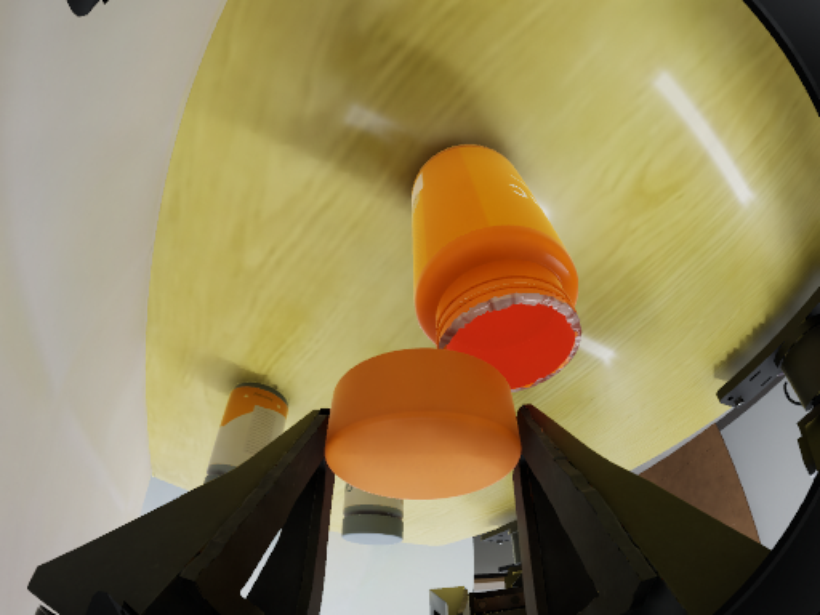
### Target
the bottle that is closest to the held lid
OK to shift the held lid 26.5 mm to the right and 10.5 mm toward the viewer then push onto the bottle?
Not yet. Swing the held lid's rear end 3° away from the viewer, pivoting on its leading end. Then make that move, and guide it straight on.
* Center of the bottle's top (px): x=512, y=352
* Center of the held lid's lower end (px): x=422, y=408
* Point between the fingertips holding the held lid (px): x=422, y=427
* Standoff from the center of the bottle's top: 7.3 mm
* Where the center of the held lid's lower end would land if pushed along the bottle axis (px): x=421, y=387
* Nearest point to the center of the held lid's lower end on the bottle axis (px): x=517, y=373
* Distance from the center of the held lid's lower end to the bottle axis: 28.5 mm
